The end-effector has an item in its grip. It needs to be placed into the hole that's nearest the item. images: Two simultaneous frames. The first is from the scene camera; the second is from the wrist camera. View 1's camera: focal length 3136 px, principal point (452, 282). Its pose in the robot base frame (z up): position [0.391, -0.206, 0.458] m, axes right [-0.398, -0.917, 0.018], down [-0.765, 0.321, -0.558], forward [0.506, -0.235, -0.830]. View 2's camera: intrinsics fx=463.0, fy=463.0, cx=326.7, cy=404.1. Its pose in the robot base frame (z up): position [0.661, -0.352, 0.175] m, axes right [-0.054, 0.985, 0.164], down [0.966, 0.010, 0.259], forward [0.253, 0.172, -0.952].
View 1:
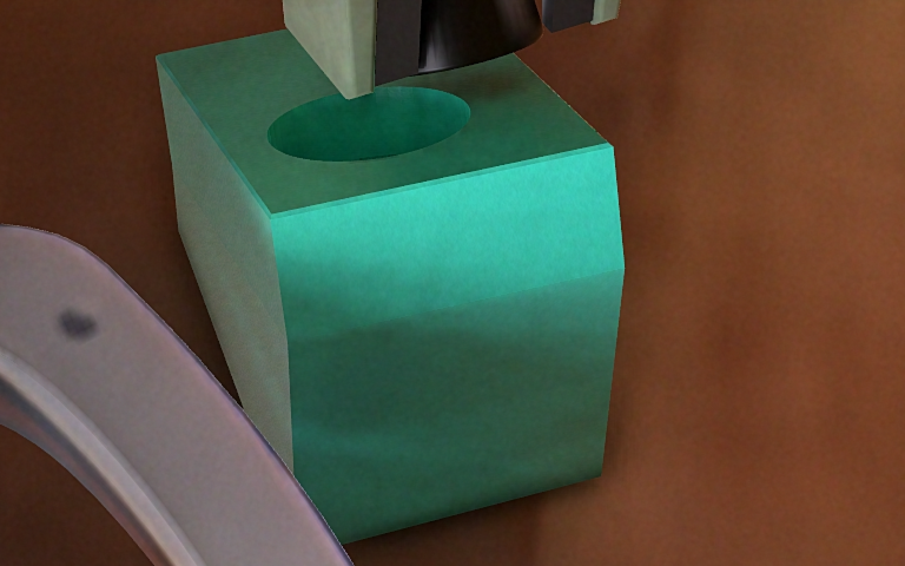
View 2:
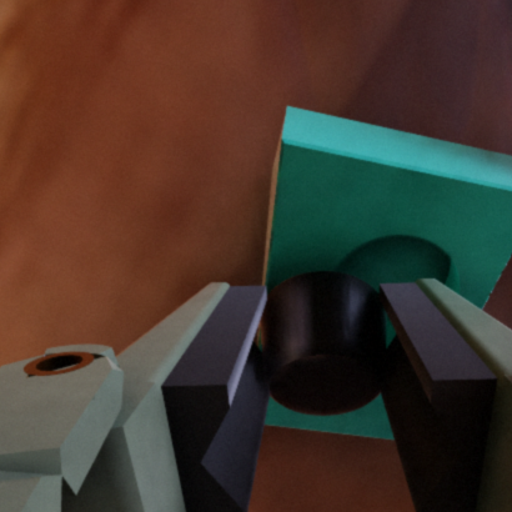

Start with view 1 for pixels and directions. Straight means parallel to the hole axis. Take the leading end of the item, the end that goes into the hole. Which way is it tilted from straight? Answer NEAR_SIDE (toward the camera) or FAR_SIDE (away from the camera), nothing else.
NEAR_SIDE
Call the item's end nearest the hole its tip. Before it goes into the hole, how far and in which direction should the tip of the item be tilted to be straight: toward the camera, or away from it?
10° away from the camera
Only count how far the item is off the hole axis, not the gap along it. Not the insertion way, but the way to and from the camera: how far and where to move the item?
7.3 mm closer to the camera
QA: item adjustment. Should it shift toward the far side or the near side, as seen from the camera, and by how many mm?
Near side, 7.3 mm
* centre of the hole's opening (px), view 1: (368, 123)
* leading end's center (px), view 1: (455, 53)
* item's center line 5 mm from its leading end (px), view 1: (448, 22)
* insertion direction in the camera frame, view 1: [0.11, 0.91, 0.40]
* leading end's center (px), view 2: (323, 317)
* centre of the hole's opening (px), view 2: (391, 297)
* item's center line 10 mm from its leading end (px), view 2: (324, 352)
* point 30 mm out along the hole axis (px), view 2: (407, 386)
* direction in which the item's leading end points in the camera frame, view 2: [-0.03, -0.85, 0.52]
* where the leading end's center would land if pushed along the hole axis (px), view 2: (323, 299)
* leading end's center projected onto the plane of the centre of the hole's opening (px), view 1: (460, 95)
